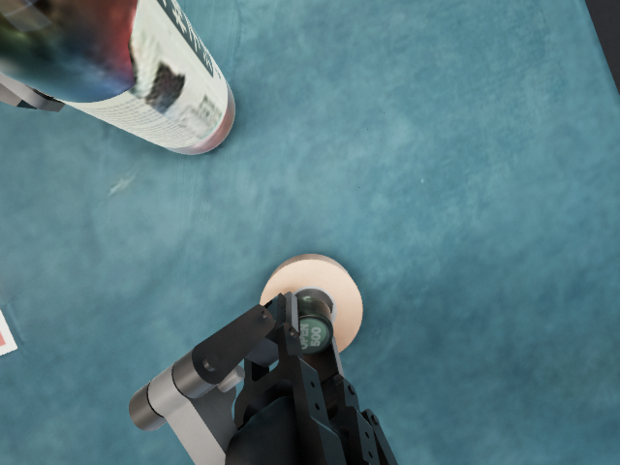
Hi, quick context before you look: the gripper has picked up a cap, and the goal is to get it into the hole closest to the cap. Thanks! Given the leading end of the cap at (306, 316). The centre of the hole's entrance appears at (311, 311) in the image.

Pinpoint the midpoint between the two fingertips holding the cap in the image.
(300, 329)
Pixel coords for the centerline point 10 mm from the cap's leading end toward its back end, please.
(307, 326)
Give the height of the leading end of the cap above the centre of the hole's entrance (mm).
16.0
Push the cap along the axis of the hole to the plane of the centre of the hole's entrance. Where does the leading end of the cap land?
(306, 308)
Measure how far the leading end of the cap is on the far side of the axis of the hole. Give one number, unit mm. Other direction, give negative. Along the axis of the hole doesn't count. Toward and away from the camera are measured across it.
-1.9
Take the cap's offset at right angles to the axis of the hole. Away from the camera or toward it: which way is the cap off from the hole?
toward
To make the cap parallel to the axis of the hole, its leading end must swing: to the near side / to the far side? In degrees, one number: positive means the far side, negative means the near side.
15.7
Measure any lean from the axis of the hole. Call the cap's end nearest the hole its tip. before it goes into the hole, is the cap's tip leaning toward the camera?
yes
